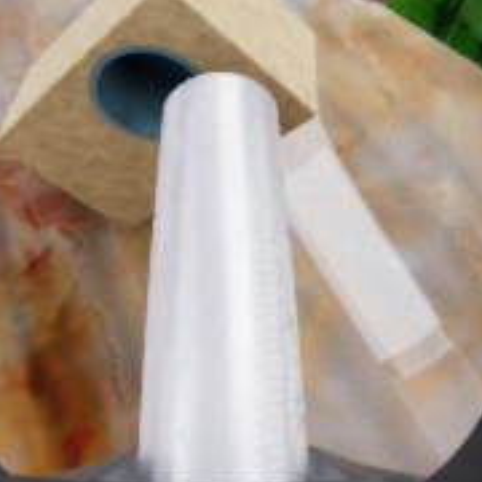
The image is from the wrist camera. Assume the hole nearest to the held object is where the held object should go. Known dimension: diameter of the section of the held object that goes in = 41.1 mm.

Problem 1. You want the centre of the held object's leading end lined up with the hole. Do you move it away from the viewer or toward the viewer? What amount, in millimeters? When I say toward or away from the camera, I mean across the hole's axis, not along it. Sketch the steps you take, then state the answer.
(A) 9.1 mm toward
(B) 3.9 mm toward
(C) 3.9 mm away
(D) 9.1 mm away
Leading end at (220, 114), hole at (149, 95)
Gap along the axis ≈ 12.0 mm
Pushed straight in, it lands at (223, 92)
Its miss has a component of 17.8 px toward the viewer
Scale that way ≈ 1.96 px/mm
Offset = 17.8 / 1.96 = 9.1 mm
So: D
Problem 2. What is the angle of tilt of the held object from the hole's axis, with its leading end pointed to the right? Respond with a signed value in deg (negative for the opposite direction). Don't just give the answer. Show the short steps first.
Leading end at (220, 114)
50 mm back along its center line: (221, 228)
If it were straight, that would be at (205, 226)
The difference has a component of 15.9 px to the right
At about 3.27 px/mm, that's 15.9 / 3.27 = 4.9 mm
Its back end leans asin(4.9 / 50) = 6° that way, so its leading end points to the left
So: -6
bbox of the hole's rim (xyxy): [96, 51, 203, 134]
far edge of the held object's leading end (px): (210, 151)
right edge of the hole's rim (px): (202, 106)
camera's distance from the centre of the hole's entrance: 23.3 cm
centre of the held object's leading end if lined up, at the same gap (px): (143, 116)
